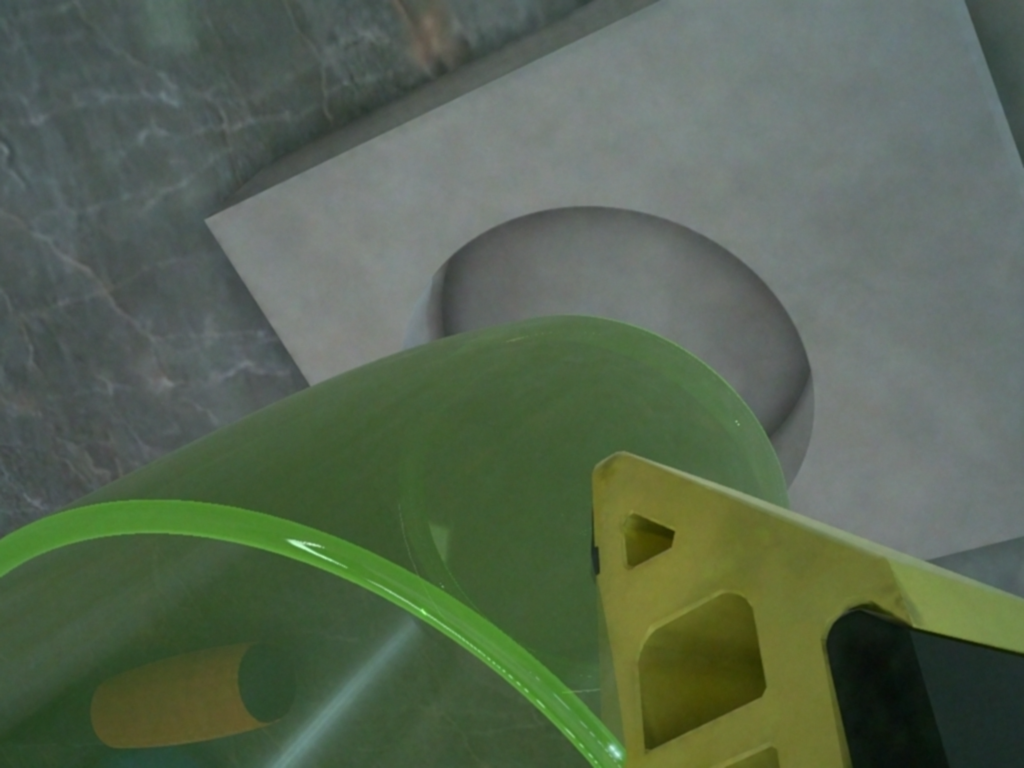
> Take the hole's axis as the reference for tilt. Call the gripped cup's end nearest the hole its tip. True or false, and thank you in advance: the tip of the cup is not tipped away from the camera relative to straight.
False
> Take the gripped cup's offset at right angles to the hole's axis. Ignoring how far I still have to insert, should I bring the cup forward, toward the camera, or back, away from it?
I should bring it back.
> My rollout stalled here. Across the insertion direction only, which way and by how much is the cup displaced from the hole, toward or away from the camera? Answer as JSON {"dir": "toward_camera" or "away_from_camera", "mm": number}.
{"dir": "toward_camera", "mm": 3}
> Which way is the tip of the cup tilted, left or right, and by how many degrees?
Right, 10.3 degrees
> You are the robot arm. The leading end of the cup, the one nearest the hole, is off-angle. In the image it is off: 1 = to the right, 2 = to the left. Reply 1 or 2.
1
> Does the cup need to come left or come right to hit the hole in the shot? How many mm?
Left, 3 mm
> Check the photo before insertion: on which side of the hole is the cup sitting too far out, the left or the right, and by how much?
The right, 3 mm
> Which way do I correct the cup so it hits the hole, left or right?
left
